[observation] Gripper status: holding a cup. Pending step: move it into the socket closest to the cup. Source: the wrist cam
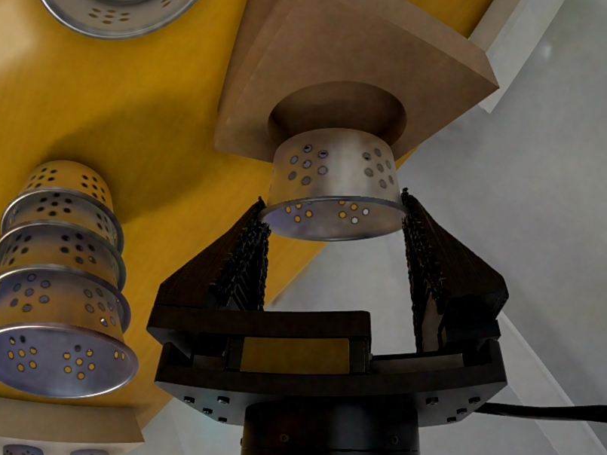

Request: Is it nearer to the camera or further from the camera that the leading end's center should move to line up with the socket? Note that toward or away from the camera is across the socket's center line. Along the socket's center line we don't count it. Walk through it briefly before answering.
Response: Leading end at (333, 156), socket at (337, 128)
Gap along the axis ≈ 5.1 mm
Pushed straight in, it lands at (332, 147)
Its miss has a component of 19.0 px further from the camera
Scale that way ≈ 1.11 px/mm
Offset = 19.0 / 1.11 = 17.1 mm
So: nearer
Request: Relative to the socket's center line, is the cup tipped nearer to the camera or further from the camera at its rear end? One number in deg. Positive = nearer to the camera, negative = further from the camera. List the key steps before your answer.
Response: Leading end at (333, 156)
30 mm back along its center line: (334, 212)
If it were straight, that would be at (336, 210)
The difference has a component of 1.9 px further from the camera
At about 0.78 px/mm, that's 1.9 / 0.78 = 2.4 mm
Its rear end leans asin(2.4 / 30) = 5° that way, so its leading end points nearer to the camera
So: -5
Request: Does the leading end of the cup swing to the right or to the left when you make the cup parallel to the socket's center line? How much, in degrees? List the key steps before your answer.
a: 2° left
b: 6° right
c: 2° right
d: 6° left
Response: Leading end at (333, 156)
30 mm back along its center line: (334, 212)
If it were straight, that would be at (336, 210)
The difference has a component of 2.0 px to the left
At about 2.1 px/mm, that's 2.0 / 2.1 = 1.0 mm
Its rear end leans asin(1.0 / 30) = 2° that way, so its leading end points to the right
So: a
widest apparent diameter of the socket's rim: 139 px
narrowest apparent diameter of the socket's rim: 82 px
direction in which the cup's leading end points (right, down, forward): [-0.02, -0.94, 0.35]
